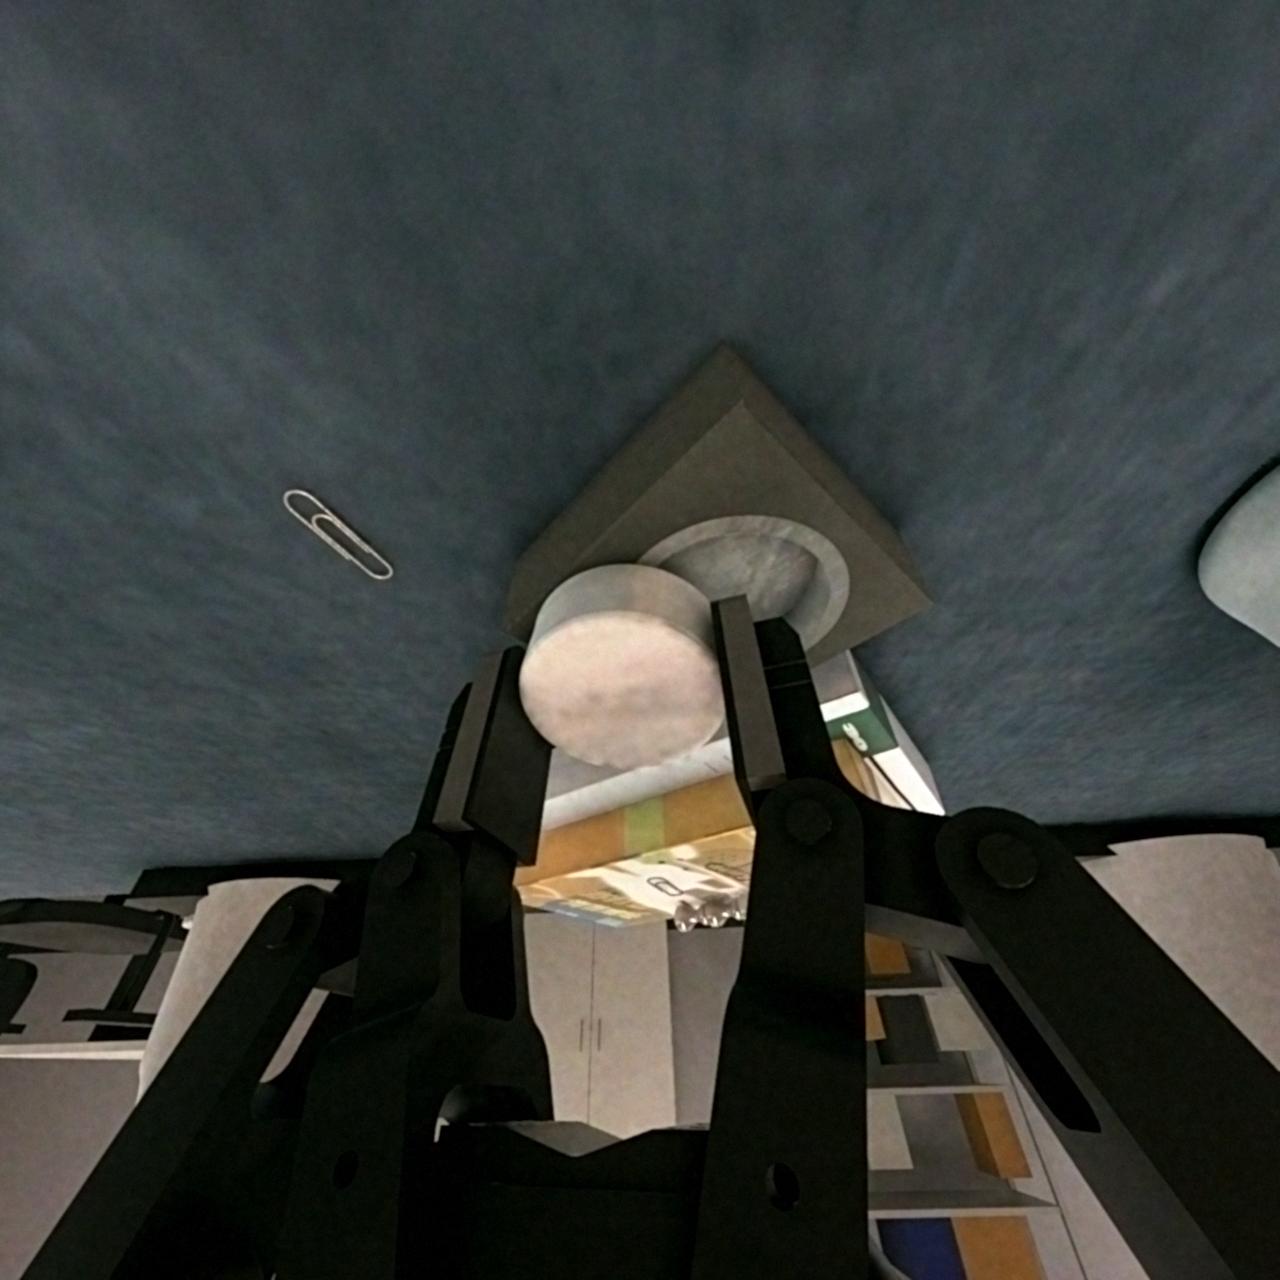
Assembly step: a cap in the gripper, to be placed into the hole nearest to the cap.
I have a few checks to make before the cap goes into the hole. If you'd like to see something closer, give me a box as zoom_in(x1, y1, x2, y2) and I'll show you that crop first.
zoom_in(230, 320, 920, 1010)
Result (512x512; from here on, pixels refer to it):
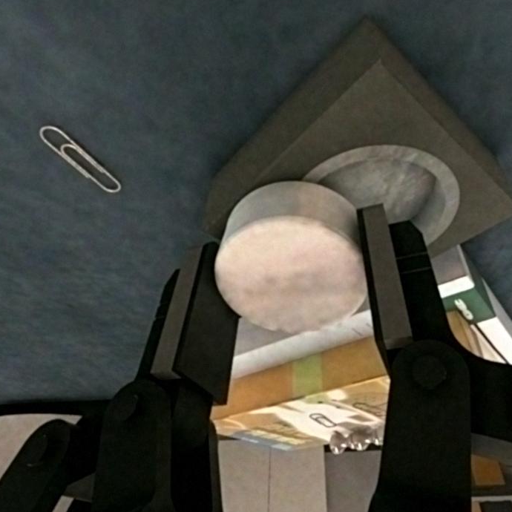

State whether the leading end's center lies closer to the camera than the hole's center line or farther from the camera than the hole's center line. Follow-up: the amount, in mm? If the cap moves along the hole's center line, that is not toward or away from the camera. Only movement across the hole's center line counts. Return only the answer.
Farther, 2.2 mm

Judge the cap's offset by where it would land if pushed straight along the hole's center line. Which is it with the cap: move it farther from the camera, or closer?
Move it closer to the camera, 2.2 mm.

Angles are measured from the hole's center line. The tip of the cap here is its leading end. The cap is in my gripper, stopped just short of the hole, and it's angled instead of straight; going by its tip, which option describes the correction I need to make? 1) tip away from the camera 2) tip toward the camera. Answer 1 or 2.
2
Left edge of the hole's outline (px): (300, 222)
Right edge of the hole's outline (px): (444, 208)
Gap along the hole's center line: 5.8 mm
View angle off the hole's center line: 47.6°
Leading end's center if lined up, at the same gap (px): (374, 230)
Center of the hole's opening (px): (371, 215)
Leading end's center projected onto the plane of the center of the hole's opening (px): (296, 228)
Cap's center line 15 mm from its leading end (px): (292, 278)

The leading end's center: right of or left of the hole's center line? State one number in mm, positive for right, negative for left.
-22.4
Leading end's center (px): (296, 243)
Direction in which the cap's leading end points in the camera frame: [0.05, -0.60, 0.80]
